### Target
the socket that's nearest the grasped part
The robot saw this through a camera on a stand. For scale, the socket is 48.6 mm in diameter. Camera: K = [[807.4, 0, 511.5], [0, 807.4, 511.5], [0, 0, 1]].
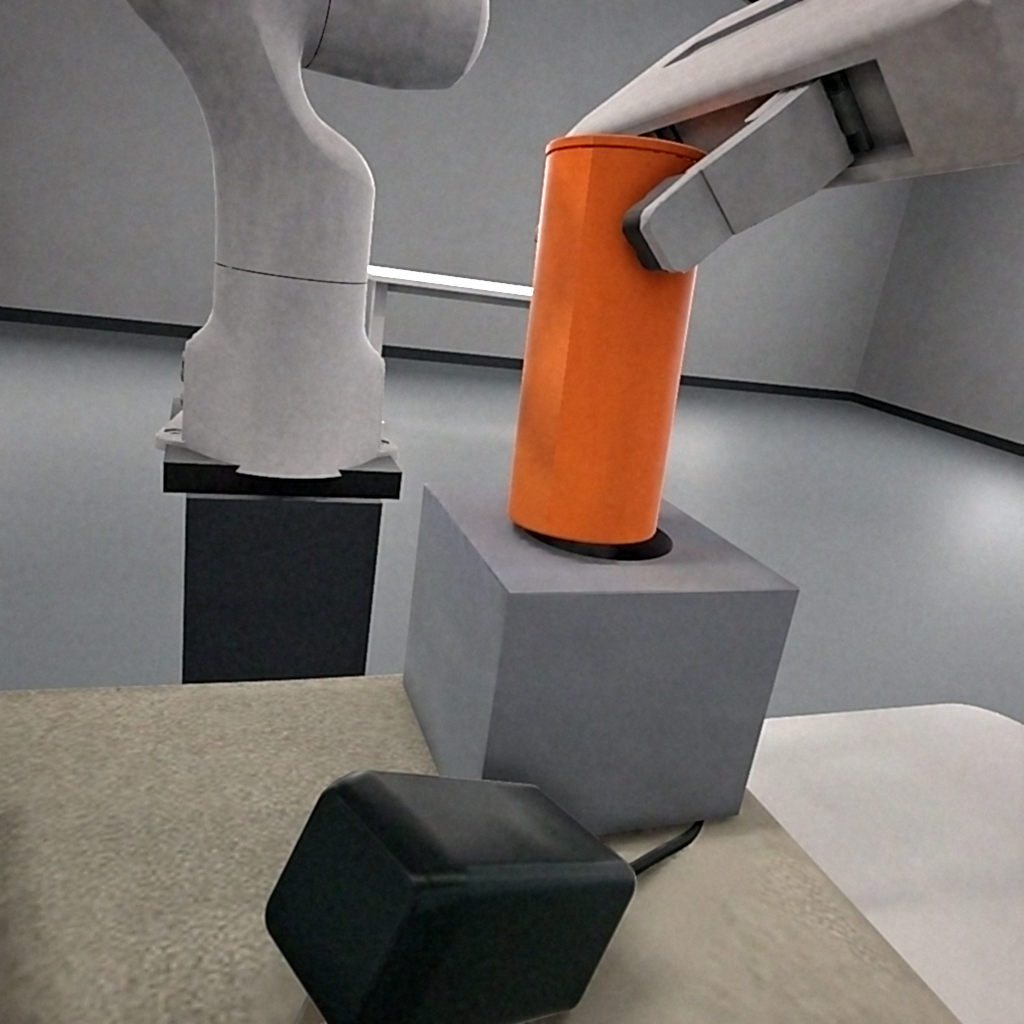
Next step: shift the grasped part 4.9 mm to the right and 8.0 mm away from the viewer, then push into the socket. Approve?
No. Swing the grasped part's rear end 3 deg to the right and 5 deg toward the viewer, pivoting on its bottom. Then make that move, and guide it straight in.
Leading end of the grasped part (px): [580, 522]
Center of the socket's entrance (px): [595, 531]
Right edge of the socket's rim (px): [673, 546]
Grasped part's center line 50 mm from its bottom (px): [602, 357]
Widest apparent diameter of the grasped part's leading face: 149 px
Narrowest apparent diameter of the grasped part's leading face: 35 px
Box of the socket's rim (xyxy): [517, 504, 672, 562]
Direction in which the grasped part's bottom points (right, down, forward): [-0.11, 0.97, 0.23]
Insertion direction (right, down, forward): [-0.15, 0.94, 0.31]
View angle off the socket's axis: 71 deg
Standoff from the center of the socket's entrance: 4.6 mm
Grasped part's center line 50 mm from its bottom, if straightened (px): [611, 359]
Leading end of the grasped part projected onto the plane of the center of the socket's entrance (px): [578, 536]
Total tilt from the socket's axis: 5 deg
